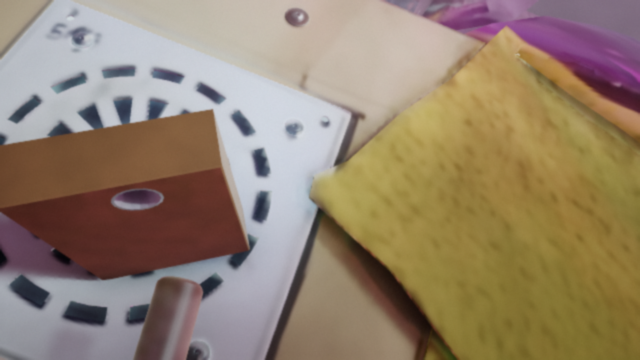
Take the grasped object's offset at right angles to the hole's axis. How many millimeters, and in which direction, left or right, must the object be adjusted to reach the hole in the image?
8 mm, left
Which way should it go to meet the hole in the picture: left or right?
Left
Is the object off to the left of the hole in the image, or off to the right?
It's off to the right.
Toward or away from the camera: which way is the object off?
Toward the camera
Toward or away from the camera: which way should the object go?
Away from the camera
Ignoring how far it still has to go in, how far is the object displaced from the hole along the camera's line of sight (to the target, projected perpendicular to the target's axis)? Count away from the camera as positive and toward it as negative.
-7 mm
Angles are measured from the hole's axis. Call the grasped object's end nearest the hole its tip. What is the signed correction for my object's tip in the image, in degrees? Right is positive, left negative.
-21°
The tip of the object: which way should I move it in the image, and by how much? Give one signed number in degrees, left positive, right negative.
21°
